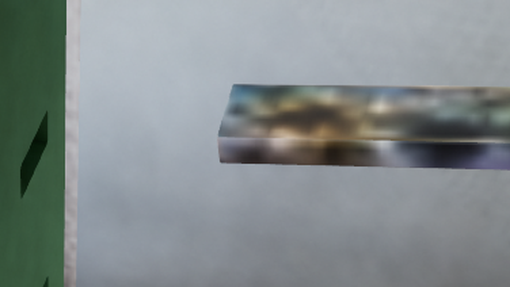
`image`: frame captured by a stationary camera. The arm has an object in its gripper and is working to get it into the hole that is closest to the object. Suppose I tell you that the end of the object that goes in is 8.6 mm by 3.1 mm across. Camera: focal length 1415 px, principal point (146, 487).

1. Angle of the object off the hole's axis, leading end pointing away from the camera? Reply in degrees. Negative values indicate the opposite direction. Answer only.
7
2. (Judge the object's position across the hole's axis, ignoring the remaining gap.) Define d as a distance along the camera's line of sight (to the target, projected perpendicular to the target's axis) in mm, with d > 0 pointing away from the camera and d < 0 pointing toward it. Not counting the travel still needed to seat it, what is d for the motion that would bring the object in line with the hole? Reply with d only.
-2
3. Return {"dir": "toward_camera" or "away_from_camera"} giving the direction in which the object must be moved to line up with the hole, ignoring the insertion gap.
{"dir": "toward_camera"}
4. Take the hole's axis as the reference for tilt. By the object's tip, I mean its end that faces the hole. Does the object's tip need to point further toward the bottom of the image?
No
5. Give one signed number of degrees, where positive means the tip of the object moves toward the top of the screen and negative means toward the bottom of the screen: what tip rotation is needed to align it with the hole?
9
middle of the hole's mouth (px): (34, 154)
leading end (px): (226, 122)
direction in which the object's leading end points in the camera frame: [-0.97, -0.08, 0.25]
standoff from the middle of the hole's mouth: 17 mm
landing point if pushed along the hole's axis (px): (48, 90)
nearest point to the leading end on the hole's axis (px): (211, 187)
